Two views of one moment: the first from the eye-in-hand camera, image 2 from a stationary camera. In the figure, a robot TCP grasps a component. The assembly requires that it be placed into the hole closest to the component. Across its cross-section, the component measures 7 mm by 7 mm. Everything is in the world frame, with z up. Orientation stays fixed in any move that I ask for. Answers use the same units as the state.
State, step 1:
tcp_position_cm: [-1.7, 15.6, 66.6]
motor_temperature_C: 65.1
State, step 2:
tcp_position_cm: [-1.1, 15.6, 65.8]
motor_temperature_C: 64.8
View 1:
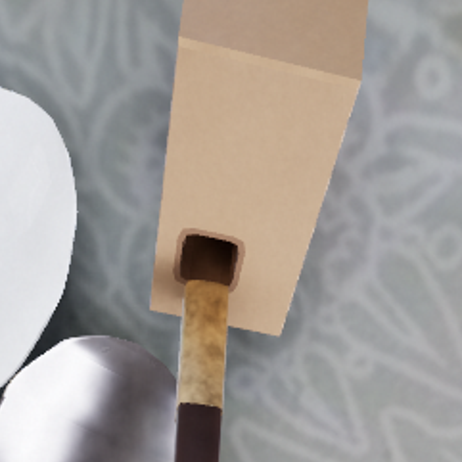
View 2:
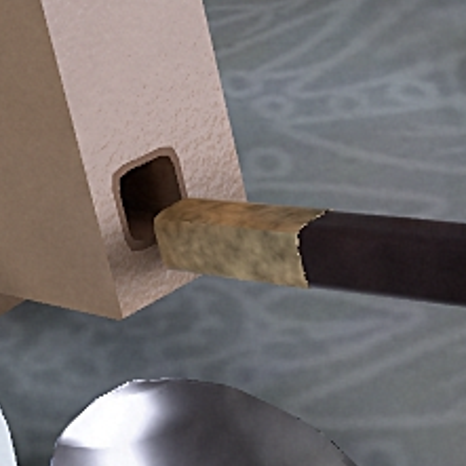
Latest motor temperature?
64.8 C
